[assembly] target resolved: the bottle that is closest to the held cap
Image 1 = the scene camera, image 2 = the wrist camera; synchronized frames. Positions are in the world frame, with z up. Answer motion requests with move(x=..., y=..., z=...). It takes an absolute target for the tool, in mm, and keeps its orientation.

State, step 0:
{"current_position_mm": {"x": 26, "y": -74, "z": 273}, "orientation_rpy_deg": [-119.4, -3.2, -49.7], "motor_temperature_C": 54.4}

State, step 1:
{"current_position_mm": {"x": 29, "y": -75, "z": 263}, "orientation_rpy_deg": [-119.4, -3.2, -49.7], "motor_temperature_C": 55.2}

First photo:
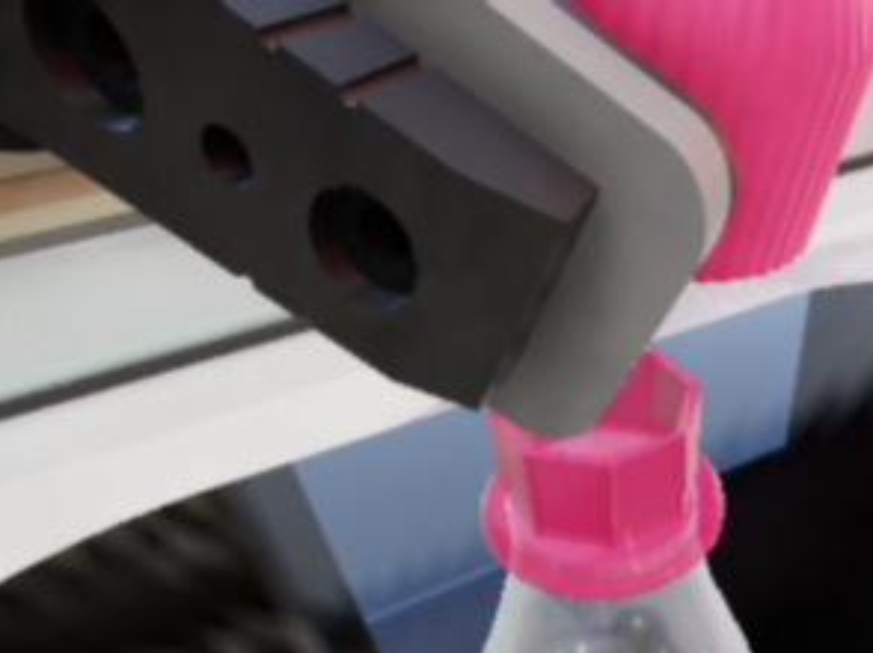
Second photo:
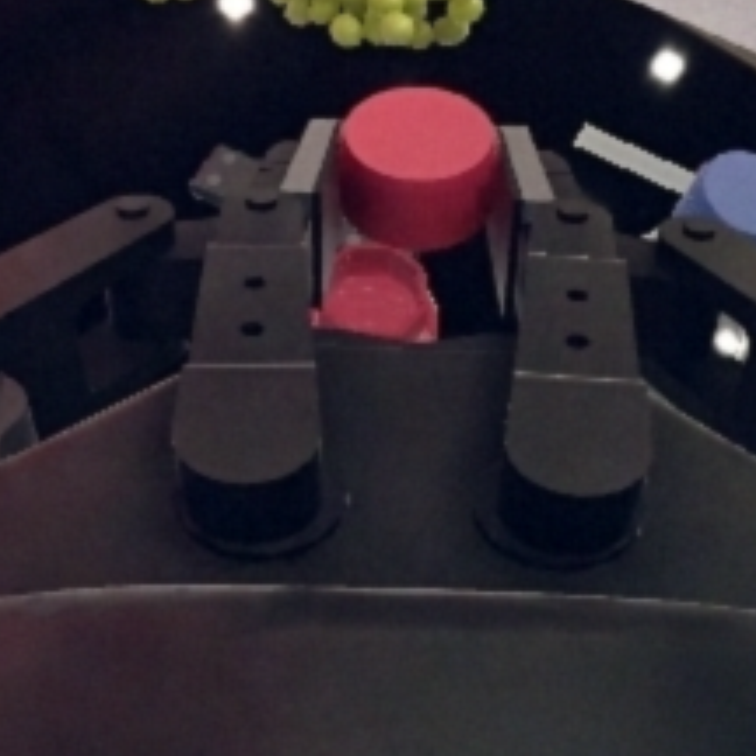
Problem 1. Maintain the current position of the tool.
move(x=29, y=-75, z=263)

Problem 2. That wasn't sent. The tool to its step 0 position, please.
move(x=26, y=-74, z=273)
